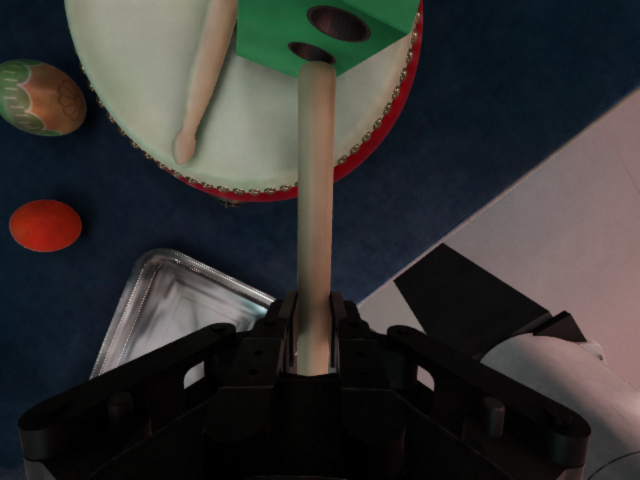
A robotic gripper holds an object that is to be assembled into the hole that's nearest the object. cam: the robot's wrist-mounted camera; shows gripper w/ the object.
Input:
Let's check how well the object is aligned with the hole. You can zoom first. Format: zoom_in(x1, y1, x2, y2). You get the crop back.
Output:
zoom_in(220, 0, 420, 200)
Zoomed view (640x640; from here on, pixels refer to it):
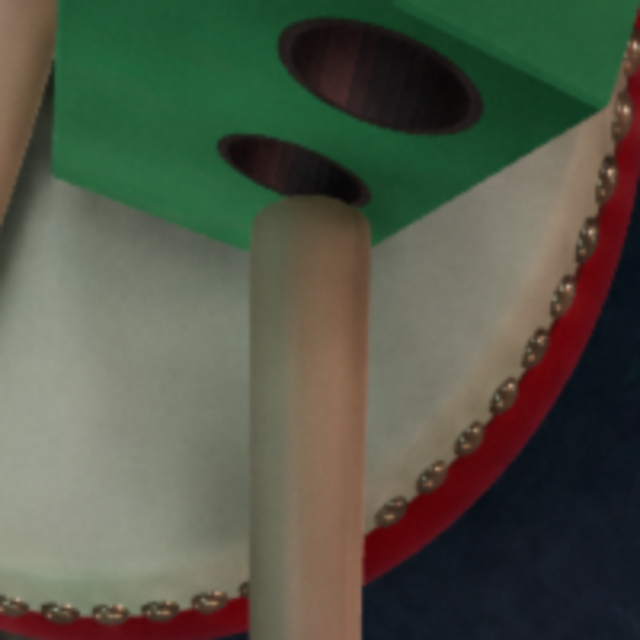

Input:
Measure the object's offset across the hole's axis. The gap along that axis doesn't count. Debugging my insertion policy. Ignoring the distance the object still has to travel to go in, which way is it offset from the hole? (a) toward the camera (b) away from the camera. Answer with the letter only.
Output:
a

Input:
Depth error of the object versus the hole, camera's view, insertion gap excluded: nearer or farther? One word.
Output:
nearer

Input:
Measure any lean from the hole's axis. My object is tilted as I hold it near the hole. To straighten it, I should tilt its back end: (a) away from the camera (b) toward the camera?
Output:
a

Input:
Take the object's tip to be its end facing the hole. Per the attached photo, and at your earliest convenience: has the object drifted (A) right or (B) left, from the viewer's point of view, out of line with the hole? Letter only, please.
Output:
A

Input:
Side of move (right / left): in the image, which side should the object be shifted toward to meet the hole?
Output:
Left

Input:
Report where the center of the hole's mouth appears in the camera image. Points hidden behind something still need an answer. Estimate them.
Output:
[294, 173]

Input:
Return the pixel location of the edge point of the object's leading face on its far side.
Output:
[306, 226]

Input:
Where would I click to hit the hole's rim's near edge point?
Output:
[299, 149]

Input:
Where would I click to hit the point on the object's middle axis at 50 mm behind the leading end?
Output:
[305, 584]

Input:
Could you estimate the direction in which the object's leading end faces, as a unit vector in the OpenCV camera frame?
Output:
[0.02, -0.98, -0.21]

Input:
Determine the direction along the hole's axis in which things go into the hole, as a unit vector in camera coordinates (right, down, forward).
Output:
[0.27, -0.93, -0.24]

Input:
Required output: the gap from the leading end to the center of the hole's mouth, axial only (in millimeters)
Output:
4.4 mm

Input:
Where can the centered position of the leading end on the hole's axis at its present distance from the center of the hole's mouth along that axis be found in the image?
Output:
[286, 208]

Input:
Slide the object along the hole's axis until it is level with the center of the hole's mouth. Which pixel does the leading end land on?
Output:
[320, 173]
